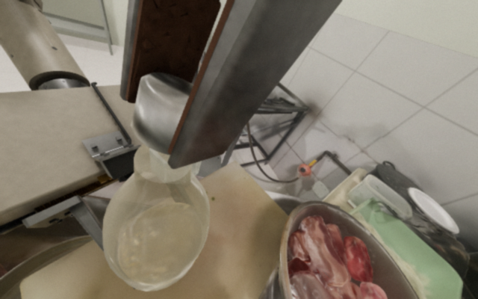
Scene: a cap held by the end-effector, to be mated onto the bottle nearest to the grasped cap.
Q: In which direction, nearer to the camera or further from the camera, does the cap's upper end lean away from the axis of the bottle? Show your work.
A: If it were straight, the cap would be seen about 48° from end-on
It's seen about 54° from end-on
Its upper end leans 54 - 48 = 6° further from the camera, so its leading end points nearer to the camera
Answer: Further

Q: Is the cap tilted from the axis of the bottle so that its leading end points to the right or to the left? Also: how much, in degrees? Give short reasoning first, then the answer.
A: Leading end at (171, 131)
20 mm back along its center line: (187, 92)
If it were straight, that would be at (173, 90)
The difference has a component of 14.4 px to the right
At about 2.93 px/mm, that's 14.4 / 2.93 = 4.9 mm
Its upper end leans asin(4.9 / 20) = 14° that way, so its leading end points to the left
Answer: 14 degrees left

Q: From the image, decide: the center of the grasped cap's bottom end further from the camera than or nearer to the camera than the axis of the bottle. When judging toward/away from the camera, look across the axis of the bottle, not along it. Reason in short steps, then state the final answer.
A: Leading end at (171, 131), bottle at (179, 144)
Gap along the axis ≈ 5.6 mm
Pushed straight on, it lands at (171, 140)
Its miss has a component of 3.7 px further from the camera
Scale that way ≈ 1.48 px/mm
Offset = 3.7 / 1.48 = 2.5 mm
Answer: Further

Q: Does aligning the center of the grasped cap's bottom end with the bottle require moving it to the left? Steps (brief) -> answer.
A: Leading end at (171, 131), bottle at (179, 144)
Gap along the axis ≈ 5.6 mm
Pushed straight on, it lands at (171, 140)
Its miss has a component of 7.7 px to the left
Scale that way ≈ 2.28 px/mm
Offset = 7.7 / 2.28 = 3.4 mm
Answer: No
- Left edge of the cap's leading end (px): (131, 120)
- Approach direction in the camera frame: [-0.34, 0.67, 0.66]
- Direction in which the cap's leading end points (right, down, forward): [-0.53, 0.69, 0.49]
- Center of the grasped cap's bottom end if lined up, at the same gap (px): (179, 136)
